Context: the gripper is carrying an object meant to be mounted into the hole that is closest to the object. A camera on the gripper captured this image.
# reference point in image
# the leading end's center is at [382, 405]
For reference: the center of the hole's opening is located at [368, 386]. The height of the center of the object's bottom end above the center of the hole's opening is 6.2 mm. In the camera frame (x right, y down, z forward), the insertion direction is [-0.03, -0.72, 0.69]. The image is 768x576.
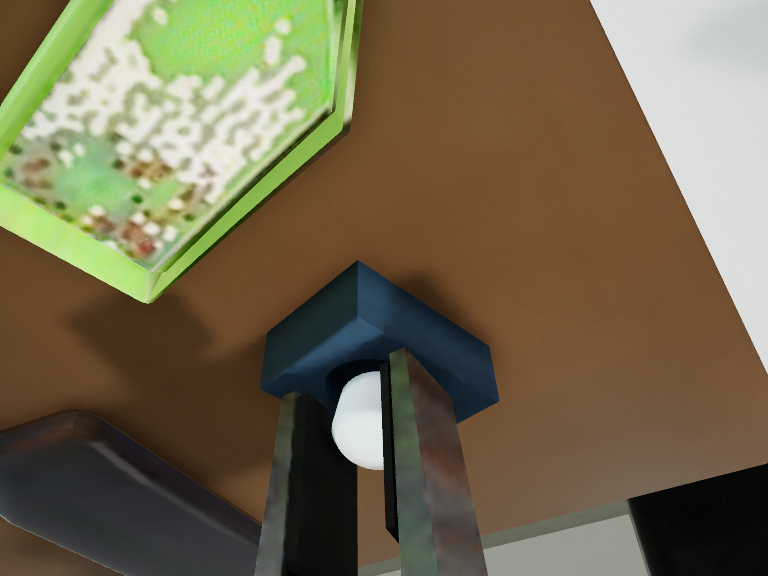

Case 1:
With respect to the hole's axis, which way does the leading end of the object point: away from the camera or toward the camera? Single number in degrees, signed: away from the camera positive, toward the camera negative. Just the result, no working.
+16
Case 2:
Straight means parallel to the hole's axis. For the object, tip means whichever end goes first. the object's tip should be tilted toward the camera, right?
yes
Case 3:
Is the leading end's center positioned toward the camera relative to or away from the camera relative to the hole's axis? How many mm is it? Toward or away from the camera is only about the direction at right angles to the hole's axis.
0.3 mm toward
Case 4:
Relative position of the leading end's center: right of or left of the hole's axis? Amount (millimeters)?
3.5 mm right
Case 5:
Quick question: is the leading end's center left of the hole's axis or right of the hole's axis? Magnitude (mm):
3.5 mm right
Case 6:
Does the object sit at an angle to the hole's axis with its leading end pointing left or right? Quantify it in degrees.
9 degrees right
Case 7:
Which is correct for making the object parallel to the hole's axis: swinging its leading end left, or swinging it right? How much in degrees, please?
9 degrees left
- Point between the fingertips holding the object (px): [367, 399]
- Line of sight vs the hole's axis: 55 degrees
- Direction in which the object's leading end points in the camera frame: [0.13, -0.50, 0.86]
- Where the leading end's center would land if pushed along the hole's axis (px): [381, 385]
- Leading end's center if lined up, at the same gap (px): [368, 406]
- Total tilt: 18 degrees
